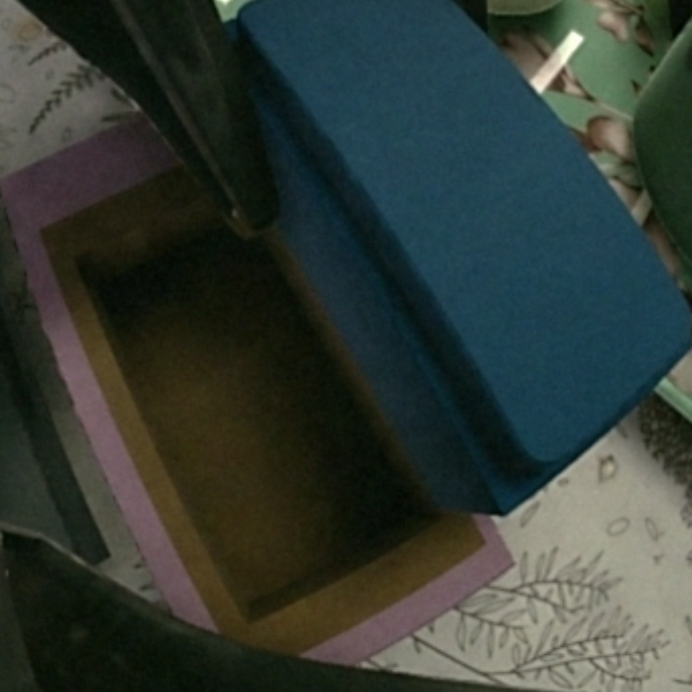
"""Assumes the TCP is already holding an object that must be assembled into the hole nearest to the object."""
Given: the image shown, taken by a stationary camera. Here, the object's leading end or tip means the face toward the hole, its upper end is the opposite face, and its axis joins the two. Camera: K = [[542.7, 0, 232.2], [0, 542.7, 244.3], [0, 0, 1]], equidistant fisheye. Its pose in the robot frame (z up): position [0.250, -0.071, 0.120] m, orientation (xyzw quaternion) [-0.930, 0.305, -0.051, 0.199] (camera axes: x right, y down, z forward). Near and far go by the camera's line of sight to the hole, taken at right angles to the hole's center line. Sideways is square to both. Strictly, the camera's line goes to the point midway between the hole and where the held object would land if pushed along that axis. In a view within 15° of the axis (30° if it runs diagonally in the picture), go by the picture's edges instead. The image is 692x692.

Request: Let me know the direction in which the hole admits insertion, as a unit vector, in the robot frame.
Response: [0.00, 0.00, -1.00]
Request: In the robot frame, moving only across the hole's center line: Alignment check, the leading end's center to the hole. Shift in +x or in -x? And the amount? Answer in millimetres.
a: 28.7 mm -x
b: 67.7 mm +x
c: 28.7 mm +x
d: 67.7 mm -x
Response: a
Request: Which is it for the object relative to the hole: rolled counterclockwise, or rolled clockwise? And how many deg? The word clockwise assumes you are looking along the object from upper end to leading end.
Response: 0 deg
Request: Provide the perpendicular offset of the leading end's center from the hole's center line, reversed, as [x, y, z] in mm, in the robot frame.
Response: [-28.7, -0.1, 0.0]
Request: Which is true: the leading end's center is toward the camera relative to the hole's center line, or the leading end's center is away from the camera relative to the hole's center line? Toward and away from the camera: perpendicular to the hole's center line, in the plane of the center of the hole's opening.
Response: away
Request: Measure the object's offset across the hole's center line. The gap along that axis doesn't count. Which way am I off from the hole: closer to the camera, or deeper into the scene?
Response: Deeper into the scene.
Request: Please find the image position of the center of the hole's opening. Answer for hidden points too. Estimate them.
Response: (248, 388)
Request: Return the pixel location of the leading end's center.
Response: (413, 244)
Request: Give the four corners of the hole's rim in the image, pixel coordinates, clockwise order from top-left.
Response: (73, 257), (248, 177), (443, 517), (246, 625)
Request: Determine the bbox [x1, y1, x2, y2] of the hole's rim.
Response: [73, 177, 443, 625]
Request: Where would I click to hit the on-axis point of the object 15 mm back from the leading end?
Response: (447, 191)
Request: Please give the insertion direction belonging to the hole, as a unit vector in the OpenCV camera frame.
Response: [0.03, 0.40, 0.92]
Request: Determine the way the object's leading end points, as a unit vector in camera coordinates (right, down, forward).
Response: [0.03, 0.40, 0.92]
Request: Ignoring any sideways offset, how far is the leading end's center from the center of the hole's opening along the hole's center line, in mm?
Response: Unclear from nearly end-on: about 6 to 17 mm. A side view would settle it.
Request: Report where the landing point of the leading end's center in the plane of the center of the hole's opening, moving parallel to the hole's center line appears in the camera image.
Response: (387, 282)
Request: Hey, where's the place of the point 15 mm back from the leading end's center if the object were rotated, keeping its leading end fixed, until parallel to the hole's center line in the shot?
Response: (448, 191)
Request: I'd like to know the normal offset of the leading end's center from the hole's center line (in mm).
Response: 28.7
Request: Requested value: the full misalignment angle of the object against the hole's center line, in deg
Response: 0
